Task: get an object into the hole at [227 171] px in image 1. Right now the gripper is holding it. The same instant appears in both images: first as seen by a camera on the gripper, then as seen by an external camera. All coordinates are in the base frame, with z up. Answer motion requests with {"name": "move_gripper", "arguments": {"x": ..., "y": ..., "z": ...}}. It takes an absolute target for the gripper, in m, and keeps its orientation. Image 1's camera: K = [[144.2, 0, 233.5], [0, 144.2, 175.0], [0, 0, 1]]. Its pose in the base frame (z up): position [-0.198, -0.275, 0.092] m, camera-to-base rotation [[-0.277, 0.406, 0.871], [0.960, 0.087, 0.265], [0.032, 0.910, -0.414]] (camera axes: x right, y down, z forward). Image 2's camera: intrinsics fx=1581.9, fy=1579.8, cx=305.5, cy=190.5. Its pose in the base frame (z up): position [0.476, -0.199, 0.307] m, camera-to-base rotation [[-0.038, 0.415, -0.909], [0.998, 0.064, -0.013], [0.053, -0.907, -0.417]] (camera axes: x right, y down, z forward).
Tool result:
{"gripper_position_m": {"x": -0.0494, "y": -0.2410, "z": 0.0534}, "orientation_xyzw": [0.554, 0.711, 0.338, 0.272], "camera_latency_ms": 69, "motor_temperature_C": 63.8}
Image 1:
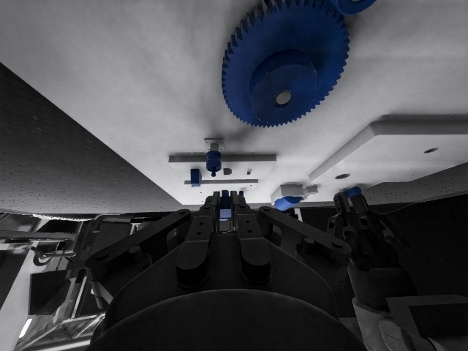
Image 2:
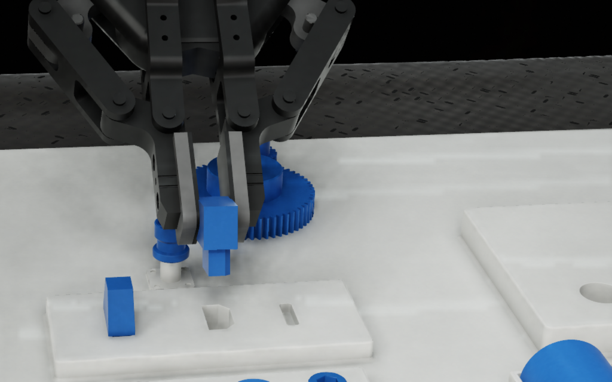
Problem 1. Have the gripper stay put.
{"name": "move_gripper", "arguments": {"x": -0.0494, "y": -0.2410, "z": 0.0534}}
